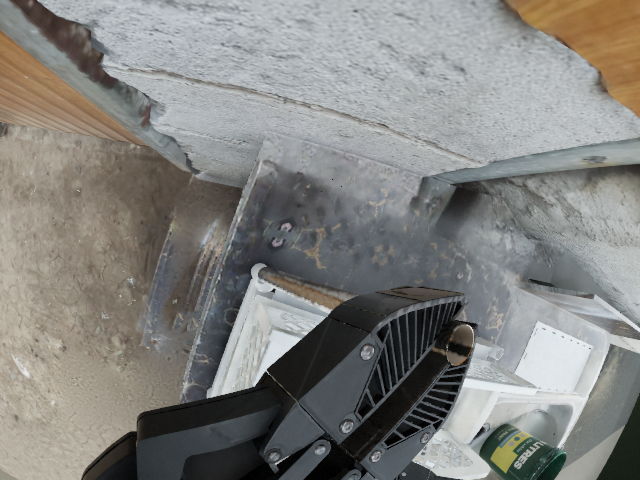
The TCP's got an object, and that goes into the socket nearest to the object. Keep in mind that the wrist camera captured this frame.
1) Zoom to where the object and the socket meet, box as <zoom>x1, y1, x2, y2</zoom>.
<zoom>200, 230, 300, 330</zoom>
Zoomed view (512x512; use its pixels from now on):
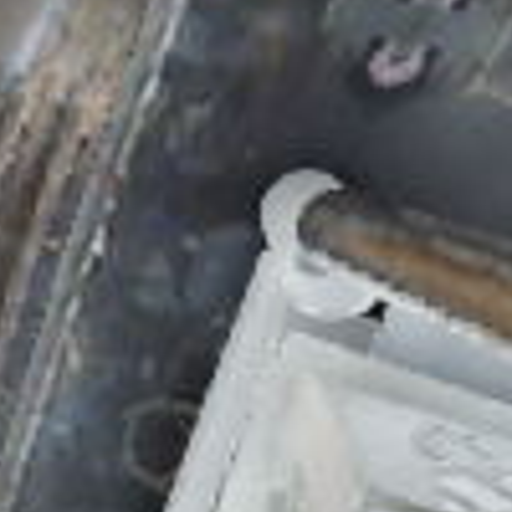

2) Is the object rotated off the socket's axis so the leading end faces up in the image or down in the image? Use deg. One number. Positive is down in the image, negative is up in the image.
5
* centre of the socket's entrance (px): (334, 269)

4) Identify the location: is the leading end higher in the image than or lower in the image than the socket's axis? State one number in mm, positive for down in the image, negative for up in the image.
-9

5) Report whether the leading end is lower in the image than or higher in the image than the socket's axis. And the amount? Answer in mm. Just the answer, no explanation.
9 mm higher
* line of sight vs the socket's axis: 15°

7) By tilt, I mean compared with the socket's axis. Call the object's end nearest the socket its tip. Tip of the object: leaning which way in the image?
Left

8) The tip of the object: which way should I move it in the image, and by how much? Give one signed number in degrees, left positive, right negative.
-10°
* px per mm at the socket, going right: 5.1
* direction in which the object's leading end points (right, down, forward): [-0.44, -0.01, 0.90]
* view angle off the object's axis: 18°
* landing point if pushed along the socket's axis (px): (333, 226)
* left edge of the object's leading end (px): (296, 232)
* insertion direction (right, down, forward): [-0.28, -0.11, 0.95]
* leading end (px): (335, 229)
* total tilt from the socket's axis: 11°
